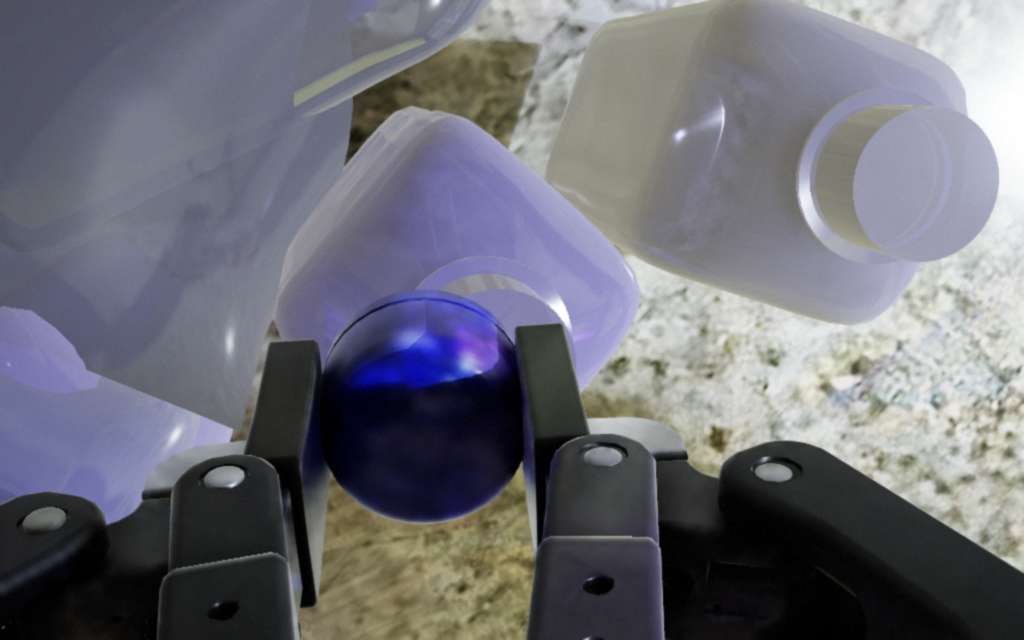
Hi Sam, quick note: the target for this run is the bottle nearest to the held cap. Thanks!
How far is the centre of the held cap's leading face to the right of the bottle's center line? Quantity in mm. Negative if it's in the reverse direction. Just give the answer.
-12.7
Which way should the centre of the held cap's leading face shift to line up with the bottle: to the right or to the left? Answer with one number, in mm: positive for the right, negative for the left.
12.7
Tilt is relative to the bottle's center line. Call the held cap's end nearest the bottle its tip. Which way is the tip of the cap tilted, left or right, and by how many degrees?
Right, 3.8 degrees
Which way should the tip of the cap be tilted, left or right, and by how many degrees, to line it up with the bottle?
Left, 3.8 degrees
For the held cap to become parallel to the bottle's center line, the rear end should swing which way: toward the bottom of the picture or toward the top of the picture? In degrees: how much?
12.8° up
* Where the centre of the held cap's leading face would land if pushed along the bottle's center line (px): [419, 368]
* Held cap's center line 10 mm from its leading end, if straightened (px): [429, 397]
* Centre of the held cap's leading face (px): [424, 381]
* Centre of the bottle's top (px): [498, 367]
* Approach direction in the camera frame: [-0.14, -0.19, 0.97]
